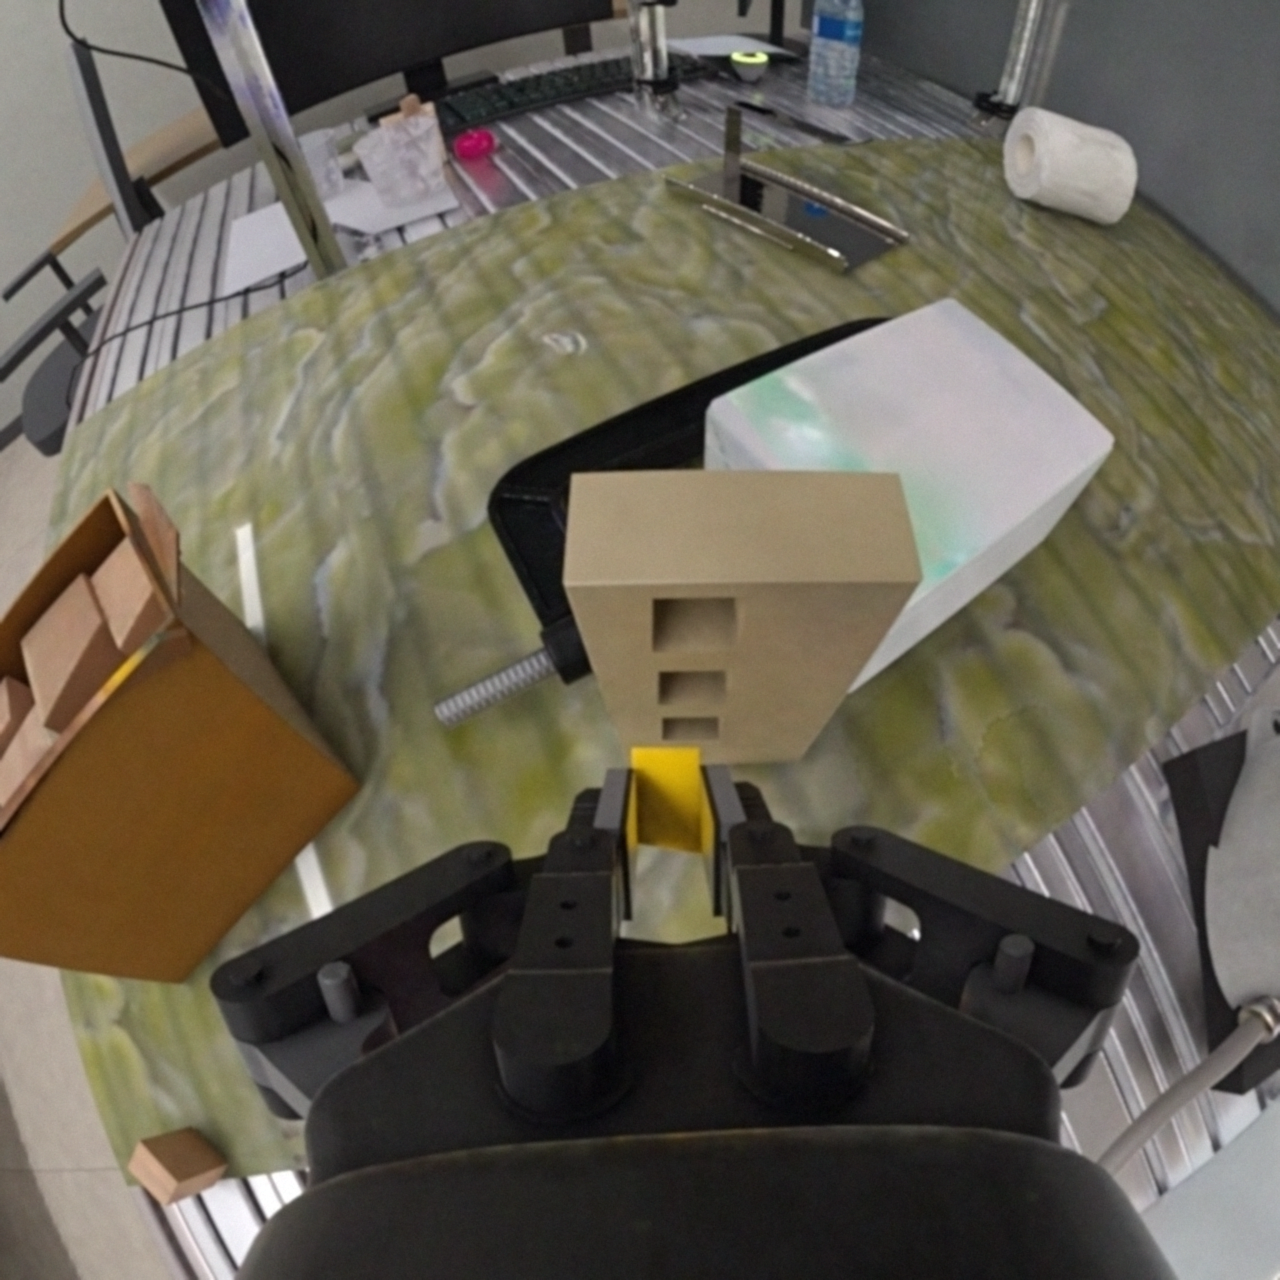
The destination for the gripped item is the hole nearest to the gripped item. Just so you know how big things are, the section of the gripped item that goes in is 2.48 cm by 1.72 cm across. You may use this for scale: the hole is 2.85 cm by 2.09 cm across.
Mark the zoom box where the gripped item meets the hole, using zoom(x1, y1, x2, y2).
zoom(520, 570, 840, 890)
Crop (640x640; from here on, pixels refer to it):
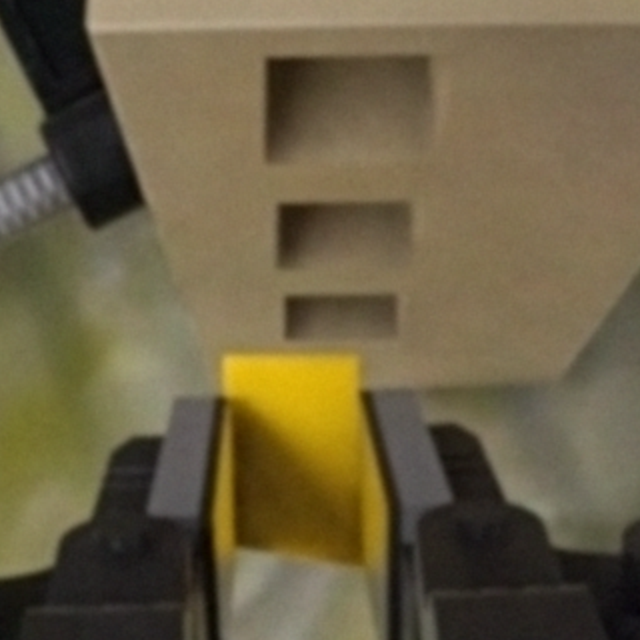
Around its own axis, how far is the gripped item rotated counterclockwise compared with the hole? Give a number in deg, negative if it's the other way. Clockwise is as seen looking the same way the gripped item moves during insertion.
-1
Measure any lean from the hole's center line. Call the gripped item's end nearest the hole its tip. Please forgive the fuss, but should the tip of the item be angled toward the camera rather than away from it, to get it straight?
No
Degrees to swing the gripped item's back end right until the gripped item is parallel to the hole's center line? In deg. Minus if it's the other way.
0
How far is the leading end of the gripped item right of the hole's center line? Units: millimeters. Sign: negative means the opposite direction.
-8
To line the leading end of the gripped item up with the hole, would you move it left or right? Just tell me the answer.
Right
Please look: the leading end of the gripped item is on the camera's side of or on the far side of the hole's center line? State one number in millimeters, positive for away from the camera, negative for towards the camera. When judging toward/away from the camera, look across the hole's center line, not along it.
-6
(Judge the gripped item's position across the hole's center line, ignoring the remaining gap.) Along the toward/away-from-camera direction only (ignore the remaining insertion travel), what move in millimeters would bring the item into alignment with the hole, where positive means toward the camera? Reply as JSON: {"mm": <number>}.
{"mm": -6}
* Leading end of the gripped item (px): (292, 367)
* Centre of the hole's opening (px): (346, 238)
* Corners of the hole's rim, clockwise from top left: (268, 202), (427, 200), (413, 268), (276, 270)
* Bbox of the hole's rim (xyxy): [268, 200, 427, 270]
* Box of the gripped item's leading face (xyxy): [223, 353, 360, 378]
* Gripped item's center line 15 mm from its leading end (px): (292, 479)
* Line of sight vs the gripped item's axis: 82°
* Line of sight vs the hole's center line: 70°
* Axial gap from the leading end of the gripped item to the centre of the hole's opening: 20 mm
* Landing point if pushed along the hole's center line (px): (292, 225)
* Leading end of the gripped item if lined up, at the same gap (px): (349, 376)
